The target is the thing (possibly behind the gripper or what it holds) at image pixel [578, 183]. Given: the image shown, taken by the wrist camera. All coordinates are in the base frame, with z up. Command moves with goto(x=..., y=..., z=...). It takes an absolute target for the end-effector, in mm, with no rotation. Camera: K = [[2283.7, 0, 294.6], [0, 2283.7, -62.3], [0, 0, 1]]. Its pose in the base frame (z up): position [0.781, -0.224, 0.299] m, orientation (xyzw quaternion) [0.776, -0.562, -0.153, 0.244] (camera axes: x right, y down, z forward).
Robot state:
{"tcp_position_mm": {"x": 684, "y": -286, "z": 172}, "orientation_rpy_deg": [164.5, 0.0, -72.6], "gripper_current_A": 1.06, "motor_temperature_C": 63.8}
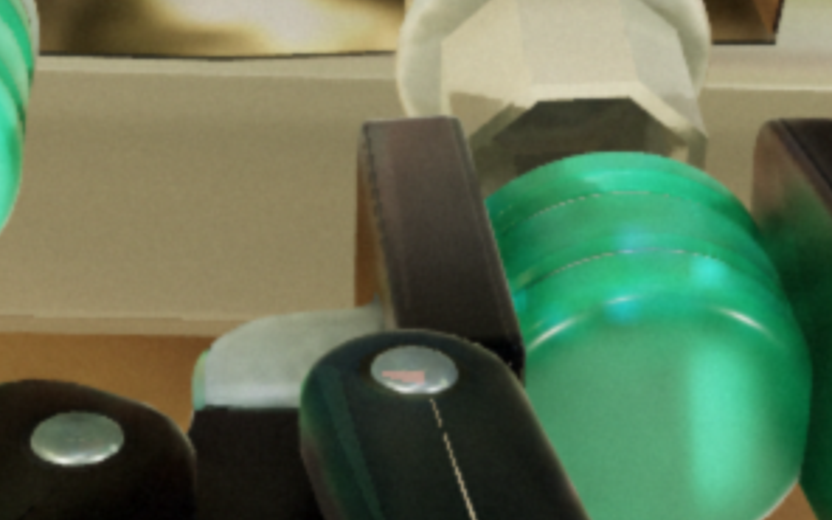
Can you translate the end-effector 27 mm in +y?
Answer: goto(x=684, y=-259, z=172)
